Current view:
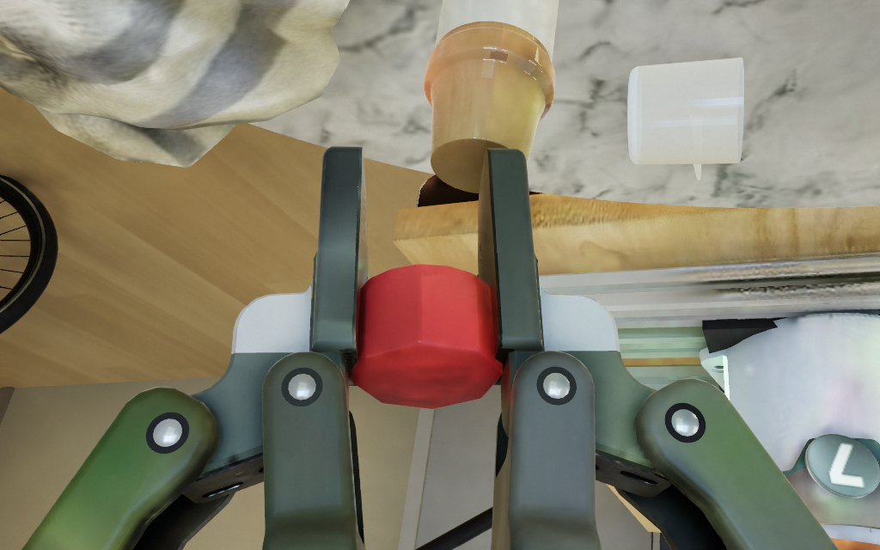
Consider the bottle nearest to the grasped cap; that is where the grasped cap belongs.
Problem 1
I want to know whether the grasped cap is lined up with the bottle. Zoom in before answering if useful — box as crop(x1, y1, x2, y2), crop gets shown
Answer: crop(180, 20, 590, 430)
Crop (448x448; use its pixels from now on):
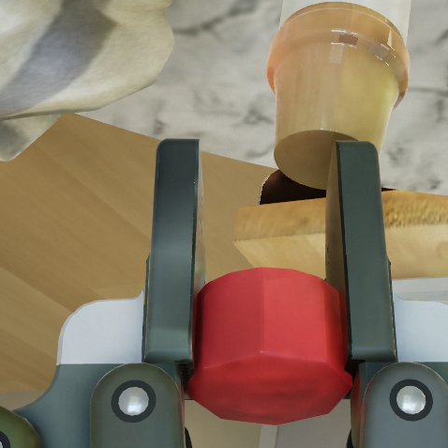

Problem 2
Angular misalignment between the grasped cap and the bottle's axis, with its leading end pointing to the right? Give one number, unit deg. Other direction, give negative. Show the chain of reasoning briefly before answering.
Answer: Leading end at [268, 309]
10 mm back along its center line: [269, 365]
If it were straight, that would be at [258, 368]
The difference has a component of 10.0 px to the right
At about 6.62 px/mm, that's 10.0 / 6.62 = 1.5 mm
Its rear end leans asin(1.5 / 10) = 9° that way, so its leading end points to the left
So: -9

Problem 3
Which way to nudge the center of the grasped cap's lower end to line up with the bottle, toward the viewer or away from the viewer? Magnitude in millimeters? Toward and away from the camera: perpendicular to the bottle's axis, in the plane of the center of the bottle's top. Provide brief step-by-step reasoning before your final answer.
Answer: Leading end at [268, 309], bottle at [324, 161]
Gap along the axis ≈ 29.8 mm
Pushed straight on, it lands at [293, 152]
Its miss has a component of 4.4 px toward the viewer
Scale that way ≈ 3.31 px/mm
Offset = 4.4 / 3.31 = 1.3 mm
So: Away, 1.3 mm

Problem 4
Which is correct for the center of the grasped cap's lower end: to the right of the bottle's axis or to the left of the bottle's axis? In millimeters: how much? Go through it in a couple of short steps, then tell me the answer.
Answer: Leading end at [268, 309], bottle at [324, 161]
Gap along the axis ≈ 29.8 mm
Pushed straight on, it lands at [293, 152]
Its miss has a component of 32.5 px to the left
Scale that way ≈ 5.78 px/mm
Offset = 32.5 / 5.78 = 5.6 mm
So: Left, 5.6 mm

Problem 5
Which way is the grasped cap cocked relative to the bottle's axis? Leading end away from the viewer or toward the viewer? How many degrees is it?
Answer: Away, 8°

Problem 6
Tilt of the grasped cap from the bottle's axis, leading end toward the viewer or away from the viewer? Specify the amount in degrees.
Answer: Away, 8°

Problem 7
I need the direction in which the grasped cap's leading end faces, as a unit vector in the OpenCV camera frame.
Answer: [-0.02, -0.83, 0.56]

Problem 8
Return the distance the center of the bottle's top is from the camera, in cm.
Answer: 14.8 cm

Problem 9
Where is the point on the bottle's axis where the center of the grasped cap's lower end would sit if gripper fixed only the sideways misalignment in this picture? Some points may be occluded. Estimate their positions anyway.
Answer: [303, 317]
